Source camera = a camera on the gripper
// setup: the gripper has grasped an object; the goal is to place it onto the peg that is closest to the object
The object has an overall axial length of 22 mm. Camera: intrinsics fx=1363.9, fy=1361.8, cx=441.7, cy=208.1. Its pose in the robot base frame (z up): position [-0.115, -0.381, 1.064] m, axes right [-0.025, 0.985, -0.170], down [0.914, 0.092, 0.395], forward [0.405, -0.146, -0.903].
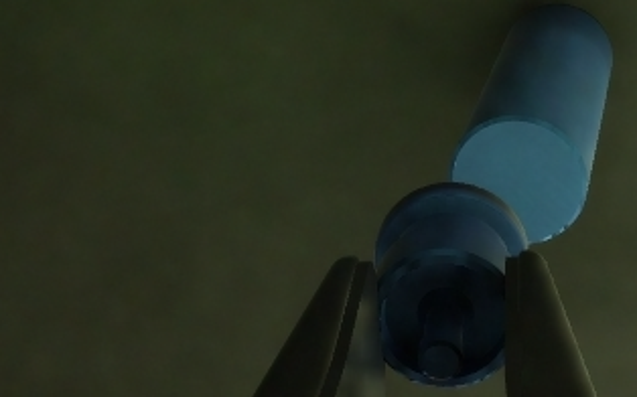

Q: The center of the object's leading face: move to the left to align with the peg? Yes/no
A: no
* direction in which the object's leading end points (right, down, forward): [0.05, -0.37, 0.93]
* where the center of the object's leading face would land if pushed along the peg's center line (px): [492, 145]
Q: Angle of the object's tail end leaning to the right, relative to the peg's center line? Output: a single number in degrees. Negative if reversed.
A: 6.1
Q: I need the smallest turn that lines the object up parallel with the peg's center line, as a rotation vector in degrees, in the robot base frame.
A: [7, 2, 0]
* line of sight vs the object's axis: 23.6°
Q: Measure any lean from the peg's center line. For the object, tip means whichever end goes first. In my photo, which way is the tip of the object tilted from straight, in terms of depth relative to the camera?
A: Away from the camera
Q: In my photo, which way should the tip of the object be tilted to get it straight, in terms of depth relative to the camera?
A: Toward the camera
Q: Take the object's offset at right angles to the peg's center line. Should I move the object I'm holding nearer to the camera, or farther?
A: I should move it farther.
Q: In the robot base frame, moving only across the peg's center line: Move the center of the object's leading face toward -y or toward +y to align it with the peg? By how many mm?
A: 3.0 mm +y
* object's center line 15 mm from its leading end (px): [444, 322]
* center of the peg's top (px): [517, 182]
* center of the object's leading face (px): [452, 251]
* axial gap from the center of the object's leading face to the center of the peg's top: 28.1 mm
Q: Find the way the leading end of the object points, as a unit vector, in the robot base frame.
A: [0.04, -0.12, -0.99]
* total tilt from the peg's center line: 7.2°
